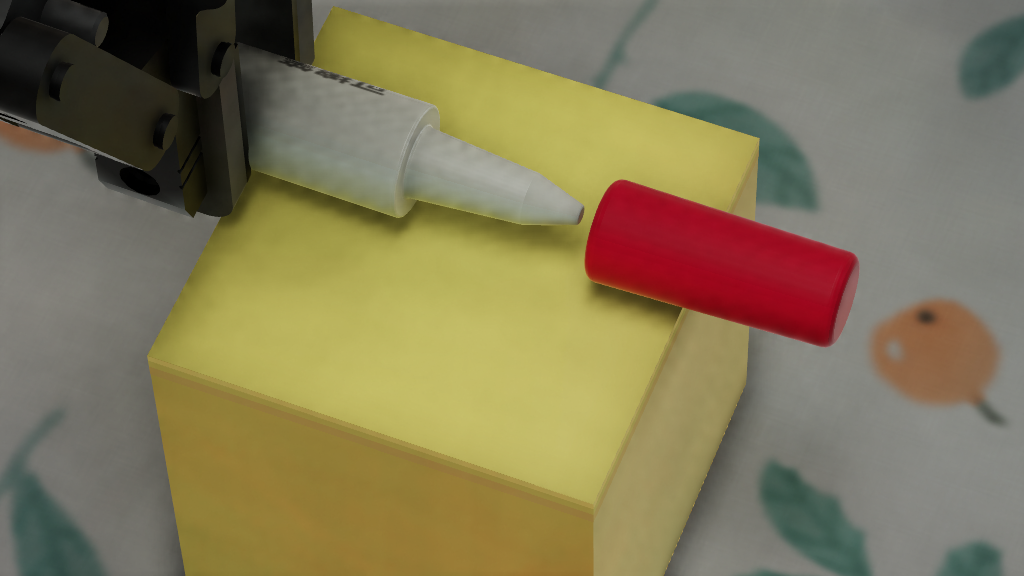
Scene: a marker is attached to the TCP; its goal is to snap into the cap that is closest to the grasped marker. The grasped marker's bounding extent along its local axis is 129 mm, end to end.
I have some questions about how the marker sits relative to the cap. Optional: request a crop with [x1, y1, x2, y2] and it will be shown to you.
[370, 130, 640, 400]
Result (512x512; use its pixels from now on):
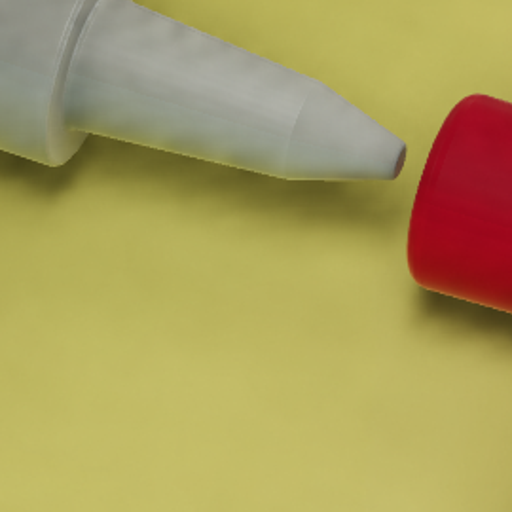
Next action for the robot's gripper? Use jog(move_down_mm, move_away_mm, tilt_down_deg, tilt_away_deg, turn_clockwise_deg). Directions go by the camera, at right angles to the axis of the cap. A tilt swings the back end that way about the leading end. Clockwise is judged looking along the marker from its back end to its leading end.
jog(0.9, 1.4, 1, 0, 0)
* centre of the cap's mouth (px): x=437, y=186
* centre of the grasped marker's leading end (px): x=401, y=162
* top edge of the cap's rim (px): x=462, y=103
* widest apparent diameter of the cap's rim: 171 px
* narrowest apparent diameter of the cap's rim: 36 px
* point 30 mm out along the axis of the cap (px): x=77, y=76
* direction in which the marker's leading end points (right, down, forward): [0.92, 0.31, -0.23]
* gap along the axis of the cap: 3.0 mm
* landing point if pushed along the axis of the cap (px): x=437, y=173
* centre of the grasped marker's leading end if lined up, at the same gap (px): x=401, y=175
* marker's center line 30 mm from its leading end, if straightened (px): x=41, y=53
